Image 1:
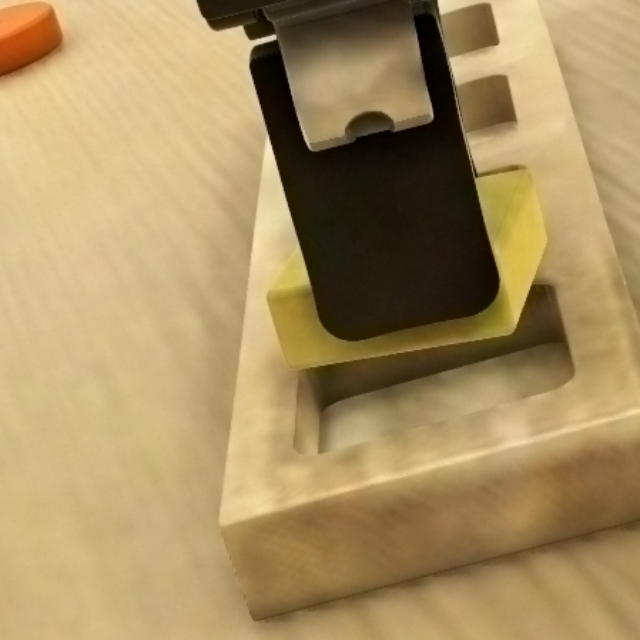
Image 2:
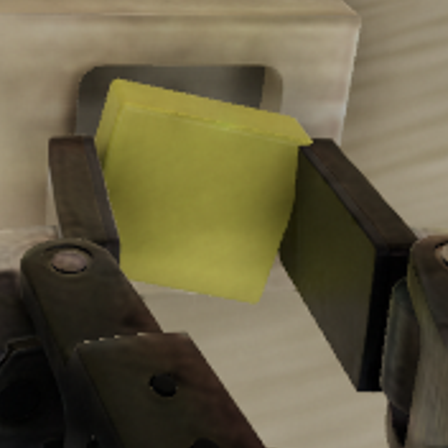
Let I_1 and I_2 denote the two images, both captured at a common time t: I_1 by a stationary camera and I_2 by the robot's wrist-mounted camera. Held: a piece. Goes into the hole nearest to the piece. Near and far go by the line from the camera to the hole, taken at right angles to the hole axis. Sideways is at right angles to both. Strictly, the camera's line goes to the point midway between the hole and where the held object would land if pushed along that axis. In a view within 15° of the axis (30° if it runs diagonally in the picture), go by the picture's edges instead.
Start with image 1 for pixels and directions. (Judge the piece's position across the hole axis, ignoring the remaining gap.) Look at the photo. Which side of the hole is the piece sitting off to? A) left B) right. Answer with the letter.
B
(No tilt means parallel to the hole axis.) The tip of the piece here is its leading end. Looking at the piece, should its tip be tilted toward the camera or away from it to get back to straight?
away
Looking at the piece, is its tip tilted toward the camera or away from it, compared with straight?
toward
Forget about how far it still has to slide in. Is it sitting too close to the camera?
No
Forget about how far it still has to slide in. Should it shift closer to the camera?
Yes
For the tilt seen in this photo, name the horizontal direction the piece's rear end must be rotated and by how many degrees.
Left, 2°
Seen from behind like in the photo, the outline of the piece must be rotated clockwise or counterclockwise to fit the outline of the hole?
counterclockwise
